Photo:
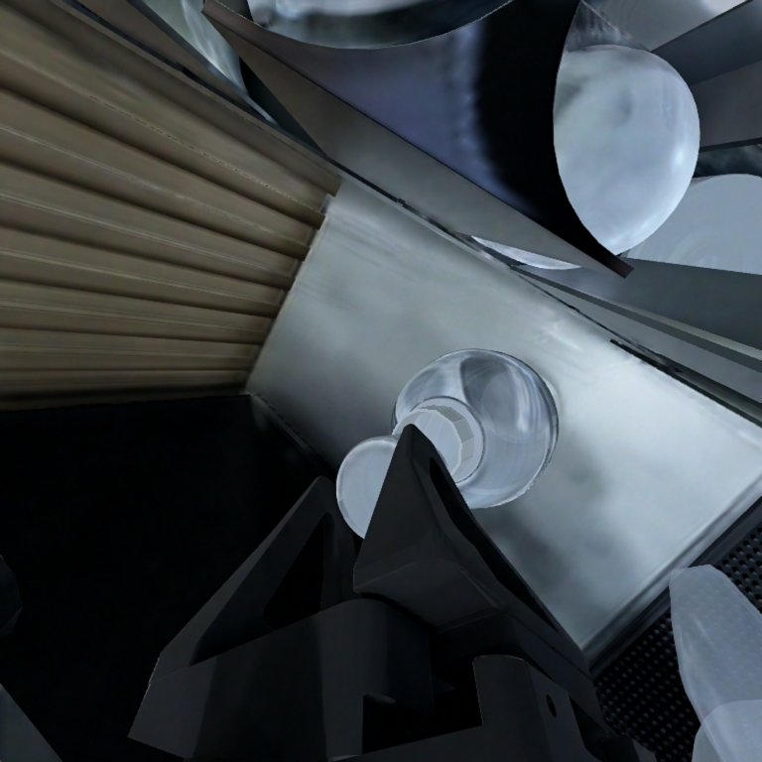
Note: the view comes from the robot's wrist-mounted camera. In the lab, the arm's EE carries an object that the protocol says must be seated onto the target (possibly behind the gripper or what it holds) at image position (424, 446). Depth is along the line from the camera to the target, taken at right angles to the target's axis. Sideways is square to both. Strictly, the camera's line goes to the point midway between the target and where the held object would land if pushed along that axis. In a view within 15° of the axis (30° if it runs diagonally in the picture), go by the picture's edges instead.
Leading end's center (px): (402, 484)
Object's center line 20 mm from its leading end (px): (379, 488)
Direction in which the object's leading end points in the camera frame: [0.47, 0.15, 0.87]
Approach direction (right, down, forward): [0.51, -0.03, 0.86]
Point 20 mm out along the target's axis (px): (405, 455)
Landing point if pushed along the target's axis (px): (426, 471)
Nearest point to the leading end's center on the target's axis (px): (401, 456)

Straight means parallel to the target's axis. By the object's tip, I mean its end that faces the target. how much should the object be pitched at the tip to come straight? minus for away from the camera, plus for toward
+7°

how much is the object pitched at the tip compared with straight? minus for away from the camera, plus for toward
-7°

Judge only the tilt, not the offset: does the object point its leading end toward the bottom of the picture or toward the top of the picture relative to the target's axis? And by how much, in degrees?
Down, 8 degrees
